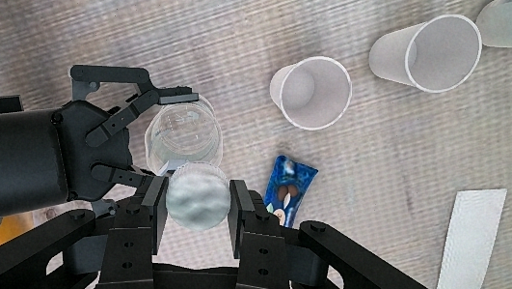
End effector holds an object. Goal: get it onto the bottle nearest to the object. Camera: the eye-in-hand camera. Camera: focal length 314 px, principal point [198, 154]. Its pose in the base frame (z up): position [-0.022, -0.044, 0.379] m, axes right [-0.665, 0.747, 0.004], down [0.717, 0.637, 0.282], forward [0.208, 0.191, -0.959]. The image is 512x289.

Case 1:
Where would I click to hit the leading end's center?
[198, 188]

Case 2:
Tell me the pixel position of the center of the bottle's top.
[177, 188]

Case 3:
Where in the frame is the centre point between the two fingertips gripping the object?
[198, 201]

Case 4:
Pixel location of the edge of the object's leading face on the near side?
[201, 160]

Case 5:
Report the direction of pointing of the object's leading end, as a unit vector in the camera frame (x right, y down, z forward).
[0.02, -0.29, 0.96]

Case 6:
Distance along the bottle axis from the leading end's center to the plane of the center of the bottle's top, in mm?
5.6 mm

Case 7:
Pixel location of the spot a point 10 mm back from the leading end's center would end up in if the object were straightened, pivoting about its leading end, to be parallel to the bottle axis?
[198, 196]

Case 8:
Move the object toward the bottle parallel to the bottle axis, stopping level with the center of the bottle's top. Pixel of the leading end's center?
[198, 184]

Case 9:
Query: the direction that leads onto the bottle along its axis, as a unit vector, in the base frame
[0.00, 0.00, -1.00]

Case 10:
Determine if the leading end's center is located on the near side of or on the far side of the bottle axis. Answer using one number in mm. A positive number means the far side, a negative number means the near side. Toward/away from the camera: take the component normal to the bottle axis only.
-2.7

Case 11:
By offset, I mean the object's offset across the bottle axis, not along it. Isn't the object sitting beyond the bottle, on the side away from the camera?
No

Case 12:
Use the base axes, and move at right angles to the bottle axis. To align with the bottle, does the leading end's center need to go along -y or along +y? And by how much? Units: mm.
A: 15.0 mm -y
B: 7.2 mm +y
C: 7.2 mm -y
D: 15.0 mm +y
C

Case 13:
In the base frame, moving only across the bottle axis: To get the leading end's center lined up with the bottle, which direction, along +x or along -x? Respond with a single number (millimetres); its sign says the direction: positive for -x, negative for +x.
-9.0

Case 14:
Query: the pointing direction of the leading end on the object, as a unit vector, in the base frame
[-0.03, 0.01, -1.00]

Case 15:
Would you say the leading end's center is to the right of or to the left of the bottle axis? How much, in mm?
11.2 mm right

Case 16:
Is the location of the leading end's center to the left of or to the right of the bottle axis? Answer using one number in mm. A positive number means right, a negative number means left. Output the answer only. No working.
11.2
